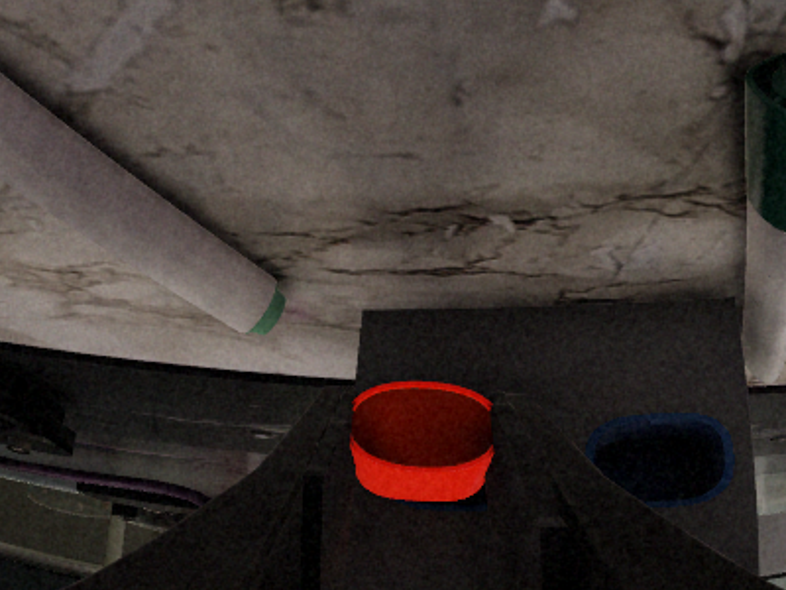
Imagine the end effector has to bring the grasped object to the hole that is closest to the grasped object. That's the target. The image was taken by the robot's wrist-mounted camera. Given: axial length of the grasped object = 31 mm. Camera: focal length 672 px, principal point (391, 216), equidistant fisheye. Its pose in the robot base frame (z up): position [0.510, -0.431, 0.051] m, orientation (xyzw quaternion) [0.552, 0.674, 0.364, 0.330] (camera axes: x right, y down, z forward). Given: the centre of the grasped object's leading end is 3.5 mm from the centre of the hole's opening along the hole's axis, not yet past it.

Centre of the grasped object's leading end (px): (421, 461)
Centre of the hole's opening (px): (453, 464)
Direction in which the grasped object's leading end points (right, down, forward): [0.03, 0.52, 0.85]
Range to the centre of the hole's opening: 14.1 cm
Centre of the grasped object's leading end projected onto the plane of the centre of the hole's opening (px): (424, 464)
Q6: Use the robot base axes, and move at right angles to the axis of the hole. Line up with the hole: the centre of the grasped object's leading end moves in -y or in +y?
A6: +y
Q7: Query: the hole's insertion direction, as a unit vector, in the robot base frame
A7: [0.93, 0.37, 0.00]
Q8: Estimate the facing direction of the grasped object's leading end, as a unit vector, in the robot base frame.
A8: [0.98, 0.20, 0.01]
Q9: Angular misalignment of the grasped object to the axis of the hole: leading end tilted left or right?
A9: Left
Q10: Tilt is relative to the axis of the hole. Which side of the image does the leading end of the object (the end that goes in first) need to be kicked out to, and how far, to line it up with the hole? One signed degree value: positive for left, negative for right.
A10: -10°
